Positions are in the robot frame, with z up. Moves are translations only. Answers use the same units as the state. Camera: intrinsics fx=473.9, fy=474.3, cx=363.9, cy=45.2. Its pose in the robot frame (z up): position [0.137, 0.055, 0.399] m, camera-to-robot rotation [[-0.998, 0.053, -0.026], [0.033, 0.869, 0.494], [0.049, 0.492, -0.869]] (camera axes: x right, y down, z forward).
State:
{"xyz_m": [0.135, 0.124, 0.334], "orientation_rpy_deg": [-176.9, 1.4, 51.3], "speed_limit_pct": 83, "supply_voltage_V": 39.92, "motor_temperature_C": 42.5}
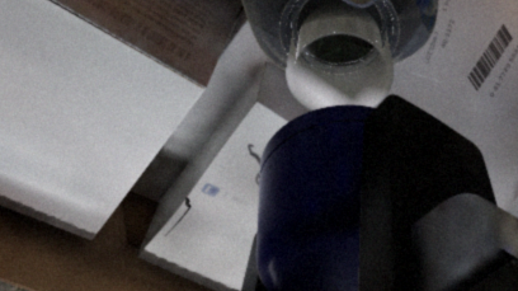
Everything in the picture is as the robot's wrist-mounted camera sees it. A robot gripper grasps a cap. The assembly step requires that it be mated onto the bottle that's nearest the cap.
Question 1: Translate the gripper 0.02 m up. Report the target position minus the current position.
[0.000, 0.000, 0.020]
